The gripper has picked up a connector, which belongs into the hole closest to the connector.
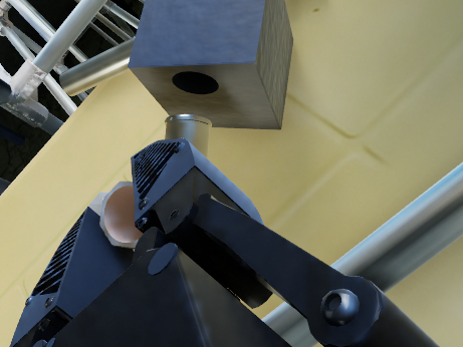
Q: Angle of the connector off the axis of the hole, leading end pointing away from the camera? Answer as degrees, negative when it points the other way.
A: -6
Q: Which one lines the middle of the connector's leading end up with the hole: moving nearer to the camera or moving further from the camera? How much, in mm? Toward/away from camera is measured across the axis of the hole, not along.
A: 0.7 mm further
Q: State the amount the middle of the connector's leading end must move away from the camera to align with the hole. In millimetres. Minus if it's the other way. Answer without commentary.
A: +0.7
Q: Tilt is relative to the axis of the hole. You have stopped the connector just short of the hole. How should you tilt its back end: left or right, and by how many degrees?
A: Left, 7°
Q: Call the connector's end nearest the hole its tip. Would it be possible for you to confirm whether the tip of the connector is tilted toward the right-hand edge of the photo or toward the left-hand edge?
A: It is tilted toward the left-hand edge.
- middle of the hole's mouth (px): [195, 83]
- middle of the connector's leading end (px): [188, 116]
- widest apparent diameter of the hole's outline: 47 px
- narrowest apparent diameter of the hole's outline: 22 px
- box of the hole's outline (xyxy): [172, 71, 218, 94]
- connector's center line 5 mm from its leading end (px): [187, 126]
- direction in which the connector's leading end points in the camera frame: [0.11, -0.97, 0.21]
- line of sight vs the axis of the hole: 63°
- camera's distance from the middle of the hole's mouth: 22.0 cm
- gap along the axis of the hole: 18.6 mm
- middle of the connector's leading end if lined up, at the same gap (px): [188, 116]
